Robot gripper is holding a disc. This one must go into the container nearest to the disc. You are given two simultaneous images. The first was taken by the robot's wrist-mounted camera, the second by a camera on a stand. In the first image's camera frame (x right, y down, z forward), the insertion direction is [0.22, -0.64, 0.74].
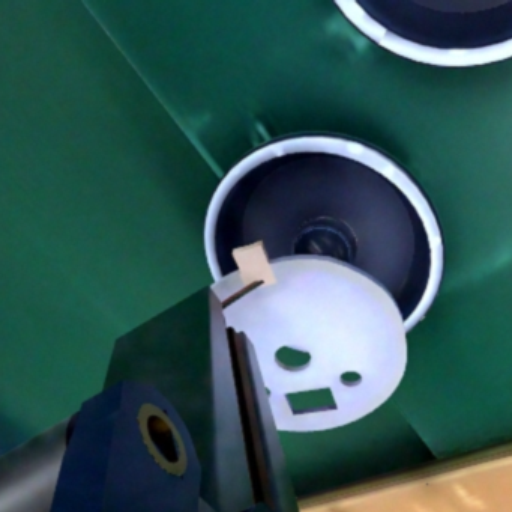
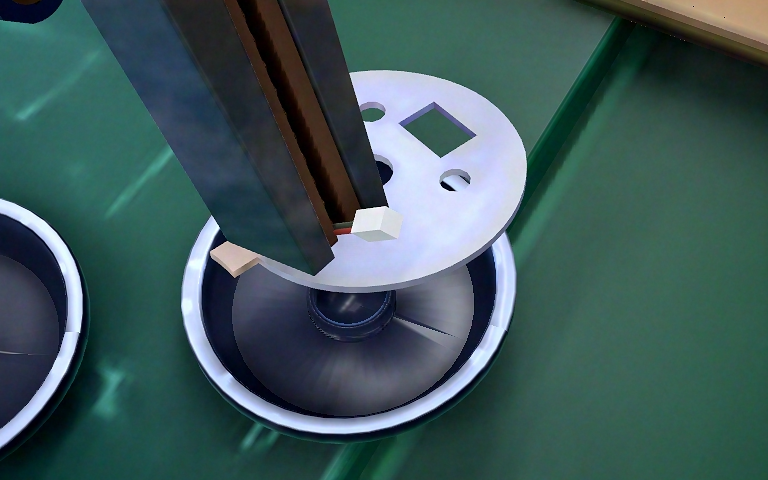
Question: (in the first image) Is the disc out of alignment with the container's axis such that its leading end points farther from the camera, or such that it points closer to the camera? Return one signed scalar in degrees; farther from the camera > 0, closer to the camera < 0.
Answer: -1.4
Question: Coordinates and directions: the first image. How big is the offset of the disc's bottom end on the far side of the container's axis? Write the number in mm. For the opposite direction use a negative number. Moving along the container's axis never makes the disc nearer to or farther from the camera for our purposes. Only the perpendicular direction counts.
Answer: 6
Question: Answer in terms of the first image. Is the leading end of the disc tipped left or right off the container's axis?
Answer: Left
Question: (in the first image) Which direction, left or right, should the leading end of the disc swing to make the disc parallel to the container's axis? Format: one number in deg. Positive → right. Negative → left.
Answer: 9.0
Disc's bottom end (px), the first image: (289, 348)
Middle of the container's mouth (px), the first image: (319, 261)
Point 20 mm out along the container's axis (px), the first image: (303, 302)
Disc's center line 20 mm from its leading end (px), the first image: (280, 412)
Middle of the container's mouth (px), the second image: (347, 279)
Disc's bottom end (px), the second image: (361, 184)
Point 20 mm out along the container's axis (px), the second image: (335, 225)
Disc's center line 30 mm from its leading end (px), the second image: (345, 54)
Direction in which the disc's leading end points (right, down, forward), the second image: [0.07, 0.65, 0.75]
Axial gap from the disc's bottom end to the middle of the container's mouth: 31 mm
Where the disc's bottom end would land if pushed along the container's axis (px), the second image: (376, 271)
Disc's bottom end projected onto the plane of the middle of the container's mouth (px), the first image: (314, 280)
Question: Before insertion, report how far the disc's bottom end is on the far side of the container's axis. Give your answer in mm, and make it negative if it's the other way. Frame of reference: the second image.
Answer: 0
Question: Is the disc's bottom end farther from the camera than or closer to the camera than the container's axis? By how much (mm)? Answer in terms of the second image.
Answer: 0 mm
